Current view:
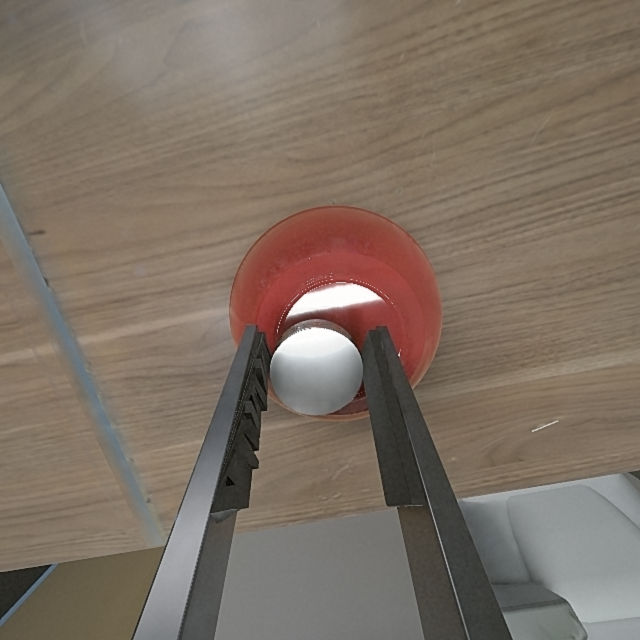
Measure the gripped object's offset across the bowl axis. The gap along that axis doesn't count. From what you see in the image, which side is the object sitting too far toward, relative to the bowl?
The left
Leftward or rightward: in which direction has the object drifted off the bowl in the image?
Leftward
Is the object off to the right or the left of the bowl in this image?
The left
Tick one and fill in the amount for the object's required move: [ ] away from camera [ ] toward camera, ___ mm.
Toward camera, 4.3 mm
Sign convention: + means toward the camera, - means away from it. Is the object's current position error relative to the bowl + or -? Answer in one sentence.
The error is -.
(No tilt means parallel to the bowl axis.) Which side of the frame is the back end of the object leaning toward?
Right
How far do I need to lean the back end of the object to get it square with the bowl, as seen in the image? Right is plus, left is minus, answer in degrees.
-4°
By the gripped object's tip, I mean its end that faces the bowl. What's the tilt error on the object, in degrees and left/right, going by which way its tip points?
4° left
